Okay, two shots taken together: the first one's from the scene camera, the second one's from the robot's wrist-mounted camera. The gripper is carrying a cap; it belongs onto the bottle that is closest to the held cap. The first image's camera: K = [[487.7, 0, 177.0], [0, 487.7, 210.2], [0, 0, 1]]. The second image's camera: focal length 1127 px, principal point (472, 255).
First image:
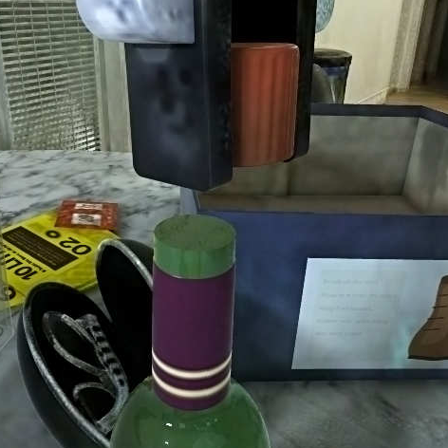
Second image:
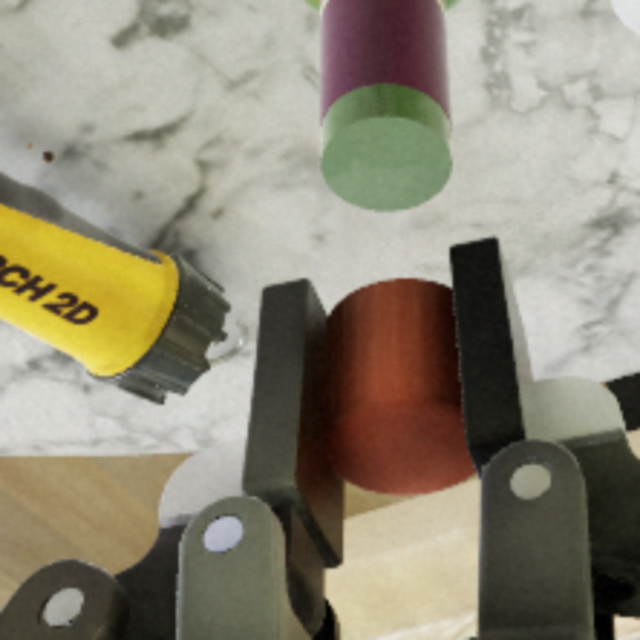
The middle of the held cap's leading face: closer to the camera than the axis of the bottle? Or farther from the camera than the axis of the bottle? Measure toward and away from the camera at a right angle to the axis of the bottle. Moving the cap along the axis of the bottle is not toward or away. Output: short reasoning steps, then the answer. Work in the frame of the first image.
The first image: leading end at (235, 152), bottle at (194, 231)
The second image: leading end at (404, 331), bottle at (387, 166)
Let g be the gap along the axis, d the offset away from the first image's camera, and s the offset to the right in the first image
s ≈ 8.8 mm
In the first image it looks 17.0 mm out along the axis: 0.9 g + 0.44 d - 0.02 s = 17.0
In the second image it looks 24.9 mm out along the axis: 0.69 g - 0.59 d + 0.43 s = 24.9
Solving: g = 23.3 mm, d = -8.6 mm
Final answer: Closer
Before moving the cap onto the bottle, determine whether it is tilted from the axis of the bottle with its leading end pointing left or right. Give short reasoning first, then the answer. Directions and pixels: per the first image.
Leading end at (235, 152)
20 mm back along its center line: (238, 54)
If it were straight, that would be at (241, 55)
The difference has a component of 3.1 px left
At about 5.07 px/mm, that's 3.1 / 5.07 = 0.6 mm
Its rear end leans asin(0.6 / 20) = 2° that way, so its leading end points right
Final answer: Right
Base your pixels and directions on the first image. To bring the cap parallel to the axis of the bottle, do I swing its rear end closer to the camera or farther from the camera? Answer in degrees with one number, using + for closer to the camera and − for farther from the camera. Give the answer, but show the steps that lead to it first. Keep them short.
If it were straight, the cap would be seen about 73° from end-on
It's seen about 76° from end-on
Its rear end leans 76 - 73 = 3° farther from the camera, so its leading end points closer to the camera
Final answer: 3
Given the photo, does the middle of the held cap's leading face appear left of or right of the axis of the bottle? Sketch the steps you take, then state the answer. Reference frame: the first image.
Leading end at (235, 152), bottle at (194, 231)
Gap along the axis ≈ 23.3 mm
Pushed straight on, it lands at (230, 249)
Its miss has a component of 36.3 px right
Scale that way ≈ 4.14 px/mm
Offset = 36.3 / 4.14 = 8.8 mm
Final answer: Right
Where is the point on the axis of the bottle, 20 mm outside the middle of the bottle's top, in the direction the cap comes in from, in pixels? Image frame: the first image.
(196, 154)
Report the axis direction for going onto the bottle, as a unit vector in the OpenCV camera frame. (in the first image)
[-0.01, 0.92, 0.40]
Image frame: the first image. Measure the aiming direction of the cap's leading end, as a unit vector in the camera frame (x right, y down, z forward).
[0.02, 0.94, 0.35]
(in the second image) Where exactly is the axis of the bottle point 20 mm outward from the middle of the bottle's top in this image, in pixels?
(389, 261)
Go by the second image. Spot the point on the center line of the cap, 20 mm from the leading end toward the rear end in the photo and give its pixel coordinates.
(408, 440)
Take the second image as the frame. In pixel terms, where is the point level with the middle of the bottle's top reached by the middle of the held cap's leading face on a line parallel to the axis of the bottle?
(400, 220)
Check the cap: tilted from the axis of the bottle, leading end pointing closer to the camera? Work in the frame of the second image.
No
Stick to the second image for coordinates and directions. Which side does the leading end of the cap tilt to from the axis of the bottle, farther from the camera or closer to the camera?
Farther
